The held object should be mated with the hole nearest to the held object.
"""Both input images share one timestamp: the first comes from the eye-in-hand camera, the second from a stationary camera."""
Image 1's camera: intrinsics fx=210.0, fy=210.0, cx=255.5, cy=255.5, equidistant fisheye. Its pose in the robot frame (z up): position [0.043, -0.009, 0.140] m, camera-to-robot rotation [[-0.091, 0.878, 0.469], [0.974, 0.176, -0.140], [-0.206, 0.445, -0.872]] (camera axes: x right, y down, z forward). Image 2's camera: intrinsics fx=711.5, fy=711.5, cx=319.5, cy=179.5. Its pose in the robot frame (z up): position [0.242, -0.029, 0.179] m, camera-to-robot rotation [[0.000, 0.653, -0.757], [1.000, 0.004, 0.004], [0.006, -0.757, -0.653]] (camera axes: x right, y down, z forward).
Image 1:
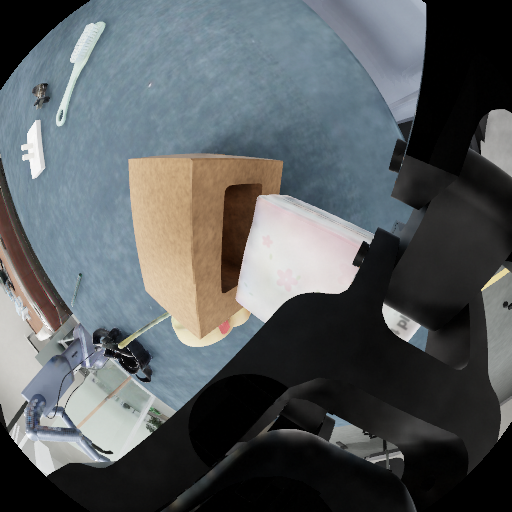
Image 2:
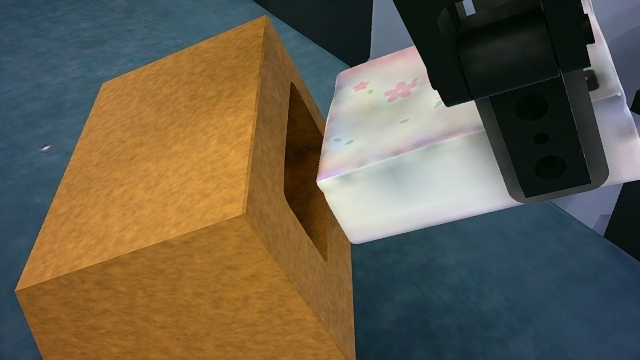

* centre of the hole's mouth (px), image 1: (241, 239)
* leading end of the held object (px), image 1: (258, 247)
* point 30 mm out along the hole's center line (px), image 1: (295, 261)
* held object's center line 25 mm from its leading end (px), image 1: (304, 273)
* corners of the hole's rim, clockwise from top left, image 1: (223, 186), (262, 181), (253, 275), (220, 296)
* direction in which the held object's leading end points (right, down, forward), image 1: [-0.76, -0.46, 0.45]
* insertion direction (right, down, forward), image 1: [-0.80, -0.34, 0.49]
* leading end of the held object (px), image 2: (340, 153)
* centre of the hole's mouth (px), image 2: (307, 164)
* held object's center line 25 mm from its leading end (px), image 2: (424, 128)
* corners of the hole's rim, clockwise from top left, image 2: (289, 75), (326, 141), (327, 265), (282, 196)
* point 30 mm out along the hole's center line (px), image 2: (406, 130)
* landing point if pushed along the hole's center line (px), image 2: (307, 164)
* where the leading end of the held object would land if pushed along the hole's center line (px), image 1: (240, 240)
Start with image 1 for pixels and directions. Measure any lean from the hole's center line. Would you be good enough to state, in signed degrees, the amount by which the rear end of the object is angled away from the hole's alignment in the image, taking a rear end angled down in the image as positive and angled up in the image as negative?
+7°
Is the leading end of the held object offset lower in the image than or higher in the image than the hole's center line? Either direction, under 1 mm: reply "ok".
ok
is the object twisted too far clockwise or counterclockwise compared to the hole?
clockwise
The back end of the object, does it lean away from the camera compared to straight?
Yes
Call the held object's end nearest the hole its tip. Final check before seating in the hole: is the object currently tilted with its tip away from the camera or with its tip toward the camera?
It is tilted with its tip 2° toward the camera.
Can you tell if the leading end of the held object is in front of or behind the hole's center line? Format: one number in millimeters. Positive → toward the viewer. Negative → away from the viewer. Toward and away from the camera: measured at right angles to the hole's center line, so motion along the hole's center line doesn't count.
+0.1
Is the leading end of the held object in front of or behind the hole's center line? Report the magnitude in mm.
in front, 0.1 mm
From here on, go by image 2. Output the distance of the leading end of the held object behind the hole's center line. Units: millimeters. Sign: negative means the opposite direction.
-0.3
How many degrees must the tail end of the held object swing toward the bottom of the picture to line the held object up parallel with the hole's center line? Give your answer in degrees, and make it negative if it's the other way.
-3
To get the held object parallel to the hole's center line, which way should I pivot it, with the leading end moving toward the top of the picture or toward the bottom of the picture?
down
